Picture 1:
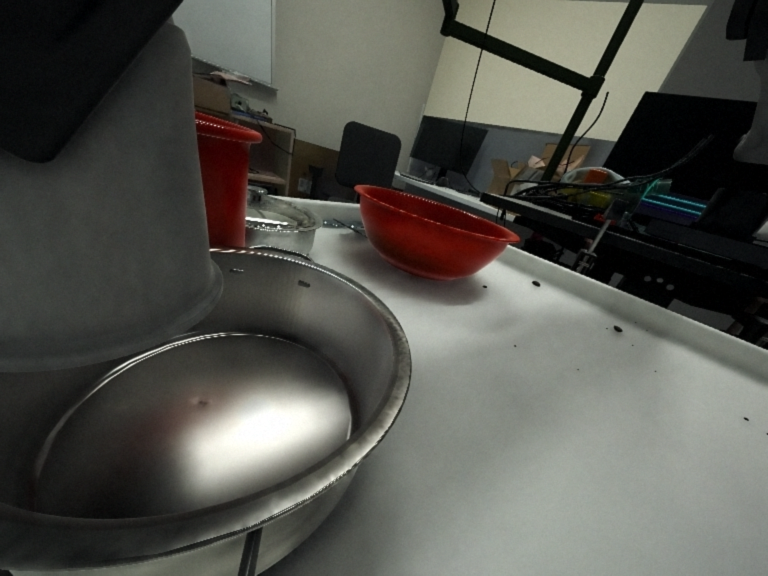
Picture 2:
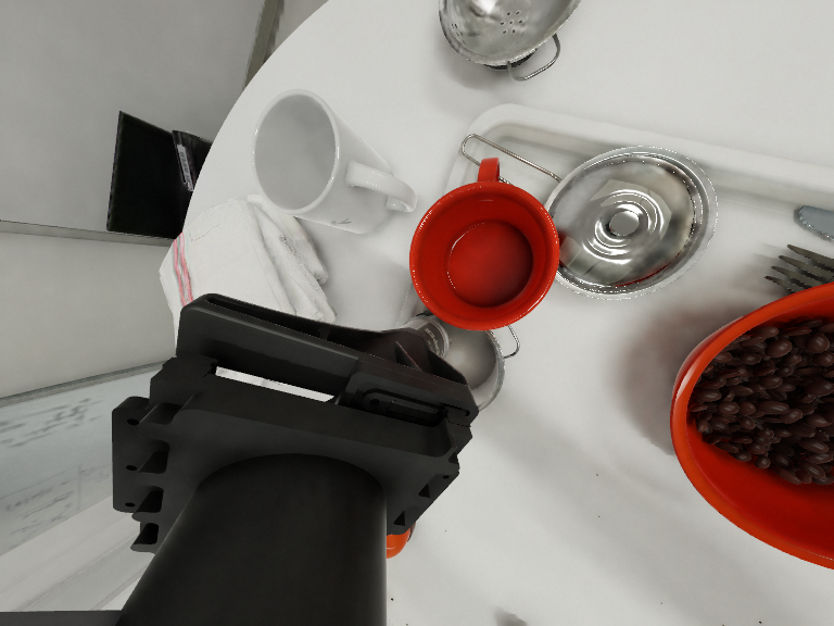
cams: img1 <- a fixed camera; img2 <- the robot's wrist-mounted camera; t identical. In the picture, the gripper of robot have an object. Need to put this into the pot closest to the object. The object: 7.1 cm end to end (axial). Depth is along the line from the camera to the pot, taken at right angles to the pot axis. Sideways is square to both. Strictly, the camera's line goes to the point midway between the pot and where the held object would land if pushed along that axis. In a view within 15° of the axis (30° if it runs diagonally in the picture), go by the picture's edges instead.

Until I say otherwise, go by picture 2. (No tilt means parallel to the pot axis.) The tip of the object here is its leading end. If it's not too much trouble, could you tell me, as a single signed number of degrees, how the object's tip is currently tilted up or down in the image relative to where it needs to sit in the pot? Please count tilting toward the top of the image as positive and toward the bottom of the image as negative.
+2°
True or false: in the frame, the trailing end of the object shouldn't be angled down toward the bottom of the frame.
True
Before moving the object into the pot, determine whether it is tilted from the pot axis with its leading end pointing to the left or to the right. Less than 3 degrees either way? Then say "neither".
Right
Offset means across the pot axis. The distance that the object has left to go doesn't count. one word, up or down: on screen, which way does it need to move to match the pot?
down
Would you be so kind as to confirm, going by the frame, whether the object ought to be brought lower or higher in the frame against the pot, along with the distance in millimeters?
Lower, 20.1 mm
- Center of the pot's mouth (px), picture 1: (236, 315)
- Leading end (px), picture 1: (102, 290)
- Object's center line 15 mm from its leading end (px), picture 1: (83, 228)
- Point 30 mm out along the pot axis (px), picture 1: (241, 203)
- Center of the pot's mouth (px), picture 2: (444, 364)
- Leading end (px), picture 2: (424, 341)
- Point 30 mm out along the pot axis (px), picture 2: (435, 377)
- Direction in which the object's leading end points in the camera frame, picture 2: [0.42, -0.18, 0.89]
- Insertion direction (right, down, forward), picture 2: [0.34, -0.14, 0.93]
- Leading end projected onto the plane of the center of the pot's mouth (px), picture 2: (426, 340)
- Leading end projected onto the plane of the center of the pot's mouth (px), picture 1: (106, 309)
